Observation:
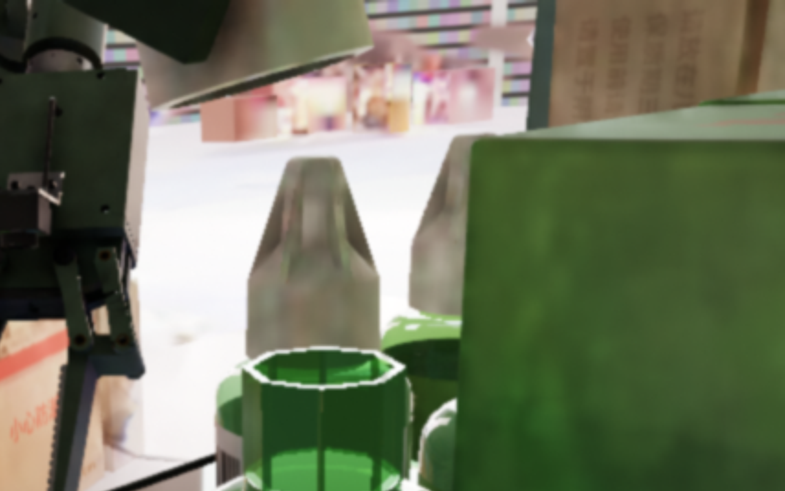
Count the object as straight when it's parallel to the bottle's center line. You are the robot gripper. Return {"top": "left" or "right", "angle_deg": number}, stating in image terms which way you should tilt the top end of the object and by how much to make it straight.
{"top": "right", "angle_deg": 12}
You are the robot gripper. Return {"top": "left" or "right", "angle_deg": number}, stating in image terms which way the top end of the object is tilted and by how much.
{"top": "left", "angle_deg": 12}
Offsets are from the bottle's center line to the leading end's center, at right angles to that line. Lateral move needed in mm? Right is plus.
7.8 mm
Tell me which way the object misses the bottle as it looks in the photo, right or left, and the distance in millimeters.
Left, 7.8 millimeters
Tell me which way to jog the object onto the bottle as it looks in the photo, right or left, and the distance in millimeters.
Right, 7.8 millimeters
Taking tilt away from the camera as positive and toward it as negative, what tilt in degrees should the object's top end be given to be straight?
-3°
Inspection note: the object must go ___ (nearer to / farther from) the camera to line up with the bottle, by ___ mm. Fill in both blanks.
Farther from, 4.2 mm
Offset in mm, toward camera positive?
4.2 mm
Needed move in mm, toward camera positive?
-4.2 mm
